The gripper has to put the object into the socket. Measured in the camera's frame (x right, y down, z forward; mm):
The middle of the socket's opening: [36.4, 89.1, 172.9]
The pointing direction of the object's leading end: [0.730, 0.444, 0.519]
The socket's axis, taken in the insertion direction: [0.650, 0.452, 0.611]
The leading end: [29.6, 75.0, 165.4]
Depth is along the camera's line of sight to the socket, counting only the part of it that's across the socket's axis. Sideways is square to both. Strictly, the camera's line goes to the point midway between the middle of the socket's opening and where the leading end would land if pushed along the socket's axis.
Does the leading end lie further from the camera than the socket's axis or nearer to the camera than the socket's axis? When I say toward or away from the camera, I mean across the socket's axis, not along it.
Nearer
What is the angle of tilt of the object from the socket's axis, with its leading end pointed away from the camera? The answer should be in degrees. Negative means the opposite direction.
-7
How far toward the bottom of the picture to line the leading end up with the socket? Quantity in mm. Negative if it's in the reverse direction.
7.9
